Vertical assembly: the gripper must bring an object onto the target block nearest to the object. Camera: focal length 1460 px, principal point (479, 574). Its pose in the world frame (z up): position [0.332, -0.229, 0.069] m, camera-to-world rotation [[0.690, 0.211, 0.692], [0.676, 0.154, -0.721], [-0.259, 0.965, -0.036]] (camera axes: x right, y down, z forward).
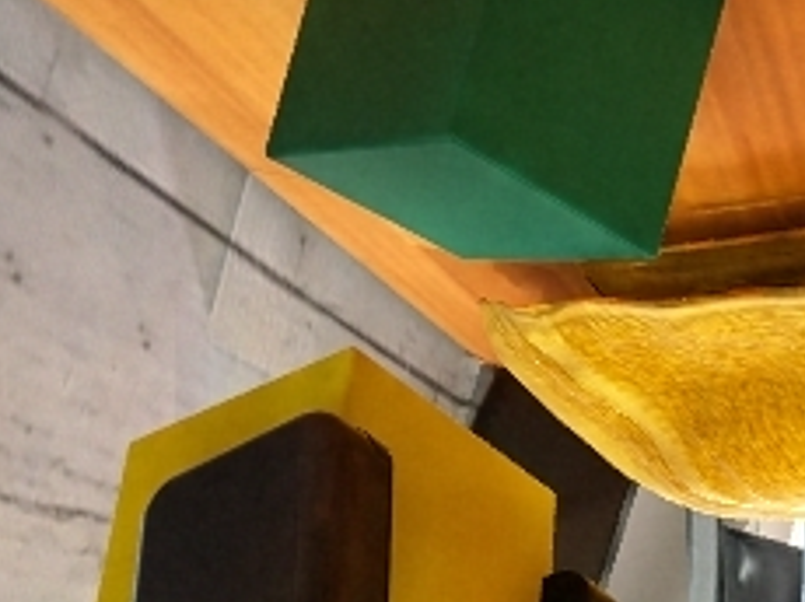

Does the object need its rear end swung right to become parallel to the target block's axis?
no

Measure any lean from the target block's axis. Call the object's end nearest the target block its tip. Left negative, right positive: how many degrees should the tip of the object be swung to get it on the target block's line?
7°

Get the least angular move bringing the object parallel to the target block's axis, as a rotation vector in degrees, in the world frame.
[25, 10, 0]

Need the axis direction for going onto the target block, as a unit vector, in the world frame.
[0.00, 0.00, -1.00]

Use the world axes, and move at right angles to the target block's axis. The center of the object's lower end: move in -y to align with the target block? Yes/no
yes

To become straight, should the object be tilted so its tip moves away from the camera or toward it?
It should be tilted so its tip moves toward the camera.

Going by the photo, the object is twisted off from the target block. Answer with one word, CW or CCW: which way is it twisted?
CW

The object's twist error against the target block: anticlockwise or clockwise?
The twist error is clockwise.

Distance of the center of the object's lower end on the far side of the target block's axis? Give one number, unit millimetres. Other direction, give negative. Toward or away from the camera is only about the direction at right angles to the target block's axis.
-5.4

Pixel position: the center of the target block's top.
(458, 209)

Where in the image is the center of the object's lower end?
(344, 466)

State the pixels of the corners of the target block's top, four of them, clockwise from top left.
(258, 156), (453, 138), (661, 262), (463, 262)

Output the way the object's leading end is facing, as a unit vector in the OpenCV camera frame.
[0.07, -0.89, 0.45]

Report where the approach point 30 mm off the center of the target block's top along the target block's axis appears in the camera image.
(380, 498)

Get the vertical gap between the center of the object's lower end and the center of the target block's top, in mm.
28.3

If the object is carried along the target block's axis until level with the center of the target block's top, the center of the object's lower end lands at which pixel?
(422, 182)

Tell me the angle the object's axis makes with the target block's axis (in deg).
26
